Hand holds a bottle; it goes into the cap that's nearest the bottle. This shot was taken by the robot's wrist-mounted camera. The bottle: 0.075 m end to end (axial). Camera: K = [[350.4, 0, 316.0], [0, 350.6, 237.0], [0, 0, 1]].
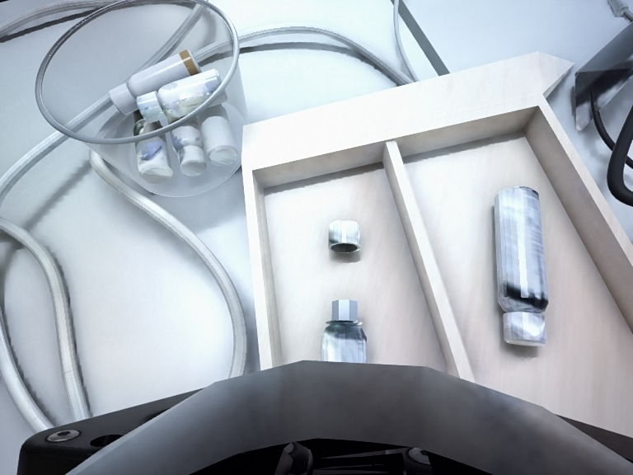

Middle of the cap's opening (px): (344, 248)
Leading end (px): (344, 302)
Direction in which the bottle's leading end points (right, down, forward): [0.02, -0.92, 0.38]
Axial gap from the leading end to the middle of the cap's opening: 32 mm
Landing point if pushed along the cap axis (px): (344, 242)
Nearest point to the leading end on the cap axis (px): (344, 305)

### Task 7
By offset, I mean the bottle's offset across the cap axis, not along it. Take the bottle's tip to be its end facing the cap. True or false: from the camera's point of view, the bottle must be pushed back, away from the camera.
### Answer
True

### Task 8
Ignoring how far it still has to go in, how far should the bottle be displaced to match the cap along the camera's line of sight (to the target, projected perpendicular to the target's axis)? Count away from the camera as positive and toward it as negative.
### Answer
+9 mm
